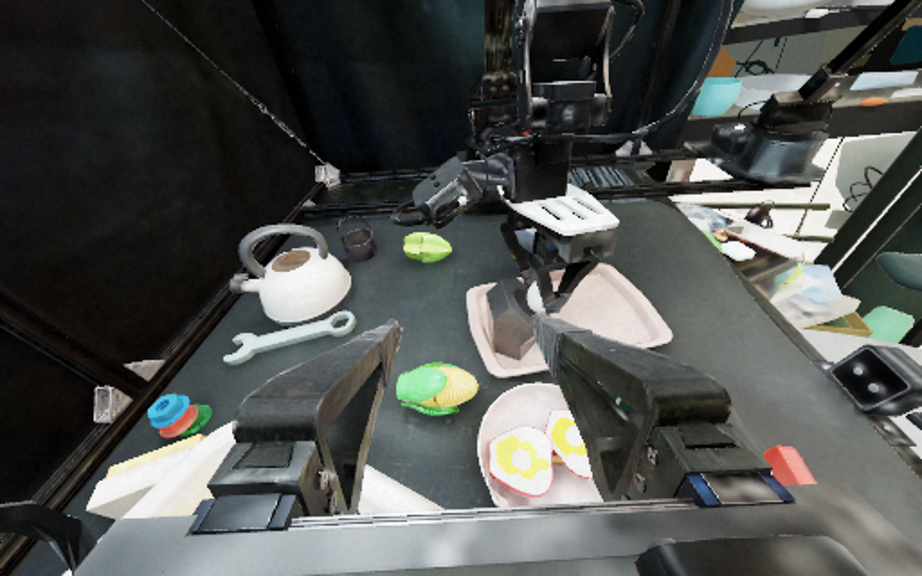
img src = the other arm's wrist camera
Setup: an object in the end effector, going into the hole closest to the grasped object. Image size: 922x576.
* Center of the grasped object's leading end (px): (530, 307)
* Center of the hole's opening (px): (527, 303)
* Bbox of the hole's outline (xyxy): [513, 288, 540, 318]
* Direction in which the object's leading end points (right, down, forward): [-0.71, 0.62, 0.33]
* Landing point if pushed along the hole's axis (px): (527, 309)
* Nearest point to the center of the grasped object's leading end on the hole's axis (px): (529, 301)
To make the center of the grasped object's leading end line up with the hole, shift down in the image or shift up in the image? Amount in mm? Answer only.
5.5 mm up
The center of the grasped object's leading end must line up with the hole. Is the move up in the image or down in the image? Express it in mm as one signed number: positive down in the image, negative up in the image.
-5.5
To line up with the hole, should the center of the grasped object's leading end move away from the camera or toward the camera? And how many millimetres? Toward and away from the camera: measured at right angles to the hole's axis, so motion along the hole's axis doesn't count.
Can't tell exactly from this view: somewhere between 7.0 mm toward and 14.0 mm away. A closer look or another angle would help.
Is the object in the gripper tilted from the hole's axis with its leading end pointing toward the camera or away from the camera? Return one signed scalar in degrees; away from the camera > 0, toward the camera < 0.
-12
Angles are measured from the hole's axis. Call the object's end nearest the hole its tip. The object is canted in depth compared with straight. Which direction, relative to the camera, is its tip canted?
Toward the camera
